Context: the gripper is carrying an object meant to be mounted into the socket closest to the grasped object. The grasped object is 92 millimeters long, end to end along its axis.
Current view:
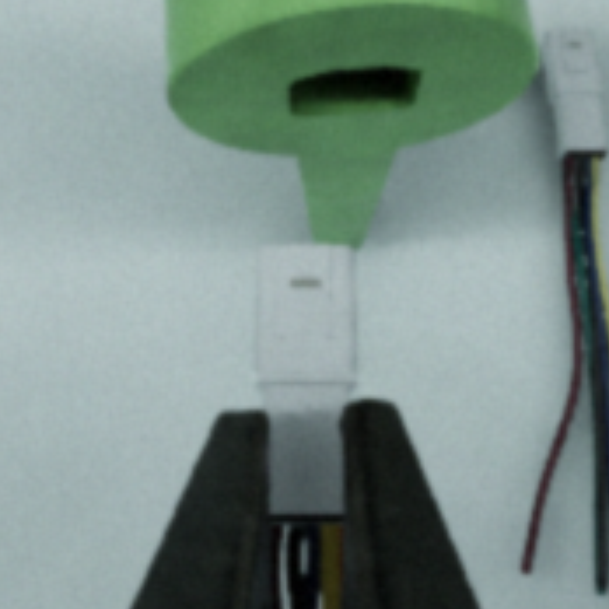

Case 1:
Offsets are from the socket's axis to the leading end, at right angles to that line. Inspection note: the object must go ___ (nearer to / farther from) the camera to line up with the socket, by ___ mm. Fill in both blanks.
Farther from, 3 mm

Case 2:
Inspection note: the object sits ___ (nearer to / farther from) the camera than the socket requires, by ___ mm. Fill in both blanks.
Nearer to, 3 mm

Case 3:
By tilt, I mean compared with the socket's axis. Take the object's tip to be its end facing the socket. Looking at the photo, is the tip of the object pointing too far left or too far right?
It's pointing too far right.

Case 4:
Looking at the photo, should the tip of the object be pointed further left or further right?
It should be pointed further left.

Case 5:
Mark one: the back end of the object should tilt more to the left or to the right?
right

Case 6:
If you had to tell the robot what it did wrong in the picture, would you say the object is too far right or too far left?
I'd say it's too far left.

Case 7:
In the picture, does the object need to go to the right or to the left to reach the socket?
It needs to go to the right.

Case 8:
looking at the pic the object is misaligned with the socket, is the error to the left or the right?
to the left
